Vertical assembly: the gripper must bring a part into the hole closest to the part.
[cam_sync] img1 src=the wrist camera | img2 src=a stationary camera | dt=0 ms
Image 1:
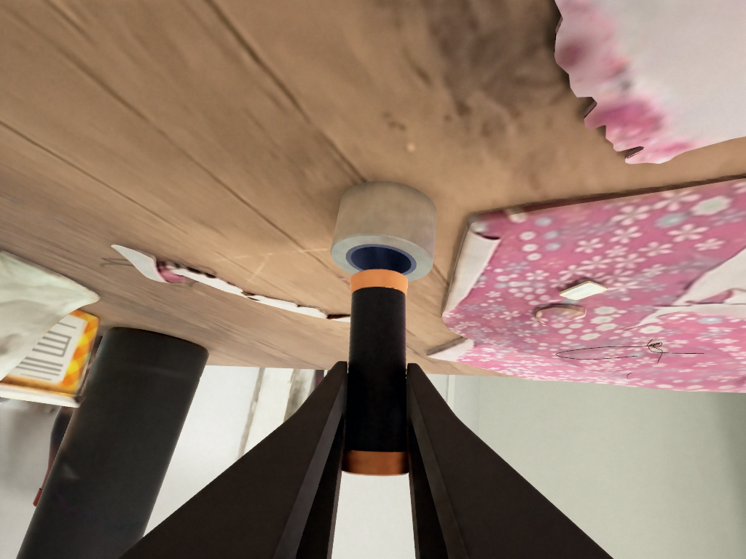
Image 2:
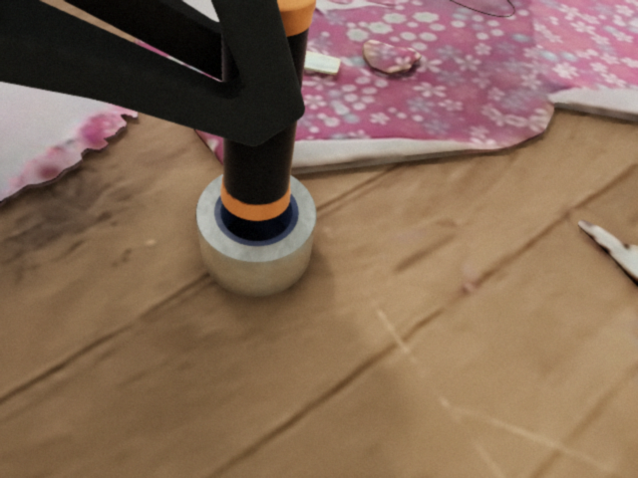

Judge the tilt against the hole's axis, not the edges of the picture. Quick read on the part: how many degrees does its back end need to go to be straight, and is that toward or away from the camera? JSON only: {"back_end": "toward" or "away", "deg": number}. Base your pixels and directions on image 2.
{"back_end": "toward", "deg": 7}
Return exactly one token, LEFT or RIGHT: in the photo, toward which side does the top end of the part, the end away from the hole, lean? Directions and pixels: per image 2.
RIGHT
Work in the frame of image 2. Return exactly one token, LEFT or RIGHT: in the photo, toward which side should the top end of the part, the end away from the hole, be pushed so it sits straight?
LEFT
